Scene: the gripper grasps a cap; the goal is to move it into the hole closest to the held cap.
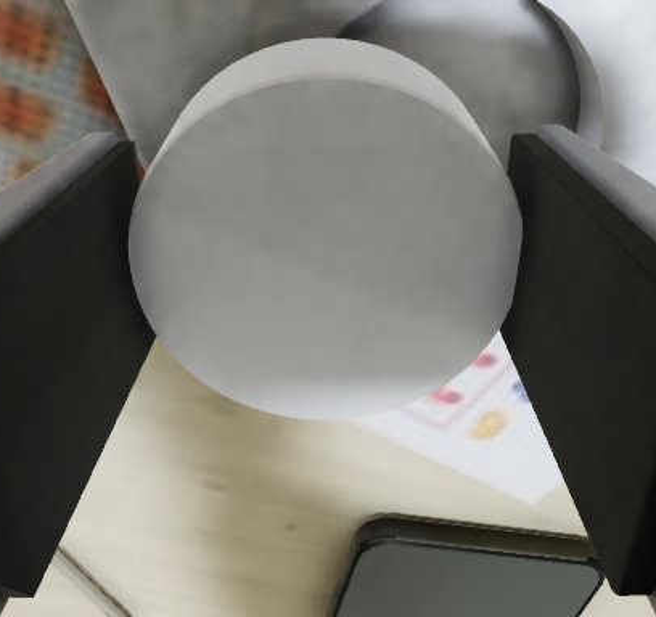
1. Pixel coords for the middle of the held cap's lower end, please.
x=326, y=214
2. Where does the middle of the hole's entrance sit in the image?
x=443, y=154
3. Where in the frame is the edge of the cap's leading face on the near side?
x=279, y=43
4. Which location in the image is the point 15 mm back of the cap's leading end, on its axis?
x=327, y=261
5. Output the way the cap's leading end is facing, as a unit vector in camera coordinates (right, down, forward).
[-0.02, -0.55, 0.83]
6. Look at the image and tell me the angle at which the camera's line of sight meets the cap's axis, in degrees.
25 degrees
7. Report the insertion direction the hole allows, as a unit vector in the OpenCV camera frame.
[-0.02, -0.57, 0.82]
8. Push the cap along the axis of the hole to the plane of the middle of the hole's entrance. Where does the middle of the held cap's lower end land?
x=325, y=175
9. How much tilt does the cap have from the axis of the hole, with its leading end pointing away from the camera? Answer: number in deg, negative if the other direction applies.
1
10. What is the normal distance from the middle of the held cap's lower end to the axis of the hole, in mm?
21.0 mm
